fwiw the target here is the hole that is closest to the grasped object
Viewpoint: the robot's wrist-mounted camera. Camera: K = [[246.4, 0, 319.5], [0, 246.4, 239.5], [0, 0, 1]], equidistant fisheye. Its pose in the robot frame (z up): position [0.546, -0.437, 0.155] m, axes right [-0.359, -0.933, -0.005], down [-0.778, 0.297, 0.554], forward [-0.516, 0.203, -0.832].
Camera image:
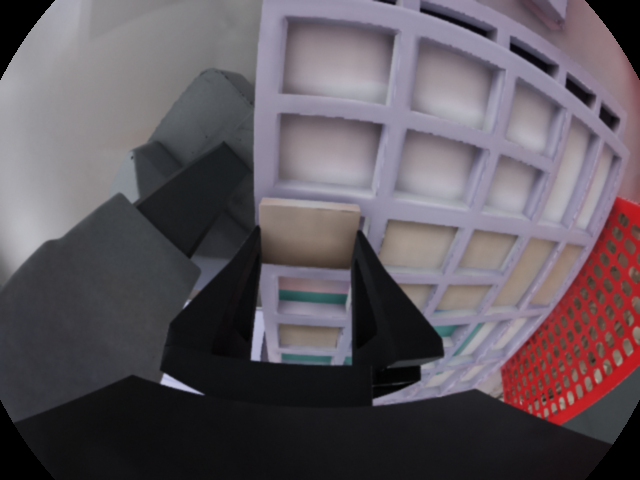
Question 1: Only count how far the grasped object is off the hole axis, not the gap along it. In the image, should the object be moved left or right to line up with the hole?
Right
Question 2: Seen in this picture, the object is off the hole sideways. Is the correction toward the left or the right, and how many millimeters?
Toward the right, 7.1 mm
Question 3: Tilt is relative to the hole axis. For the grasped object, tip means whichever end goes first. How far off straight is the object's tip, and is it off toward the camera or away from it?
3°, away from the camera
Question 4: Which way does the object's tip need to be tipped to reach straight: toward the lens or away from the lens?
Toward the lens, by 3°.
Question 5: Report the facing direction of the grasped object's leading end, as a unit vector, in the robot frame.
[-0.04, 0.03, -1.00]
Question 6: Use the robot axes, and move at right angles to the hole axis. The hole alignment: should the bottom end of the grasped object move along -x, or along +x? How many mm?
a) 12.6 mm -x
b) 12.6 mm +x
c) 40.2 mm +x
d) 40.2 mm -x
a
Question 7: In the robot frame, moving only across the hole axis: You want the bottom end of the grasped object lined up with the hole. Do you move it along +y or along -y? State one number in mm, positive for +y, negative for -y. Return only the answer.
-2.2
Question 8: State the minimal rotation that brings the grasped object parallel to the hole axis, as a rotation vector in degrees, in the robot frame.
[-2, -2, 0]
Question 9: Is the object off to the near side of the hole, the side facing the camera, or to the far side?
near
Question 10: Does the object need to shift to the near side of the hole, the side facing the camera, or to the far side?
far
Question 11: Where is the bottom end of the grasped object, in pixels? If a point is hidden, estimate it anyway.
[308, 230]
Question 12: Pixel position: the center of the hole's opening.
[319, 242]
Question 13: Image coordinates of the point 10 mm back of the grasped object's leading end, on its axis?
[307, 239]
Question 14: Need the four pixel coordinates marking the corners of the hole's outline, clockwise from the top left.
[273, 209], [371, 217], [359, 271], [274, 265]
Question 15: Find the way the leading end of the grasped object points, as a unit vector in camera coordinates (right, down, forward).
[-0.01, -0.51, 0.86]
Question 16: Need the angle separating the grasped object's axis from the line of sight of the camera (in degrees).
29°
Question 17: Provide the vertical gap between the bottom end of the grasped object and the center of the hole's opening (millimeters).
3.9 mm
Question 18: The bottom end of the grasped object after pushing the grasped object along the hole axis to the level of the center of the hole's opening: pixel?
[308, 227]
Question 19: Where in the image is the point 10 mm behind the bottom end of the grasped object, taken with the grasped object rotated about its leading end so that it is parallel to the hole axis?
[307, 240]
